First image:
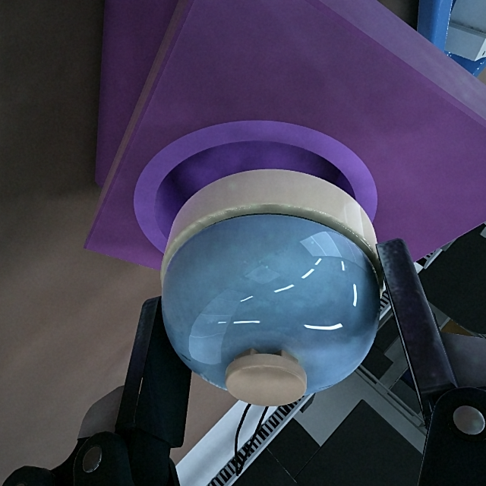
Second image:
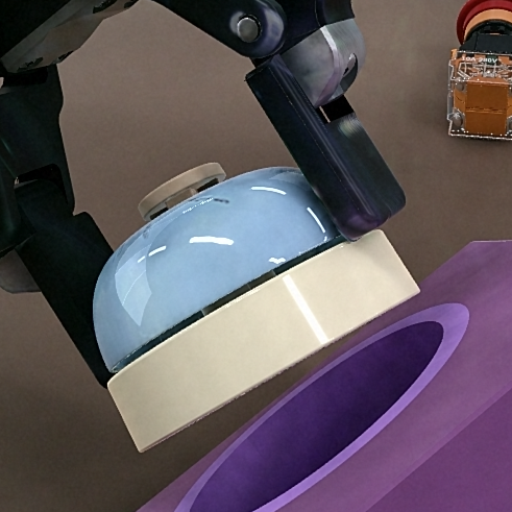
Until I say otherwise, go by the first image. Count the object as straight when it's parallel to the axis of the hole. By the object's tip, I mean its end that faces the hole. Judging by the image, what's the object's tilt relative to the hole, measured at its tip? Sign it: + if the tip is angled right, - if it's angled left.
3°
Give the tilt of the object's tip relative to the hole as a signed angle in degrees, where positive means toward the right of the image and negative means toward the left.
+3°
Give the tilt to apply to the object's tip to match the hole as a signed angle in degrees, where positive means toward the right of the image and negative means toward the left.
-3°
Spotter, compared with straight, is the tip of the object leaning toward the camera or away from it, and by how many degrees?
Away from the camera, 13°
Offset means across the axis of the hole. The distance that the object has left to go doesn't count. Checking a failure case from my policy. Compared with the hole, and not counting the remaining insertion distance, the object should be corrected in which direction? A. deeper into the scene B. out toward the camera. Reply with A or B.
B
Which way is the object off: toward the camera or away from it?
Away from the camera, 3 mm.
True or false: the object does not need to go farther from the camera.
True
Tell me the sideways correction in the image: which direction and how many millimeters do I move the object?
Left, 5 mm
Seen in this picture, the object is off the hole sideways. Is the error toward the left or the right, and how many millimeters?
Toward the right, 5 mm
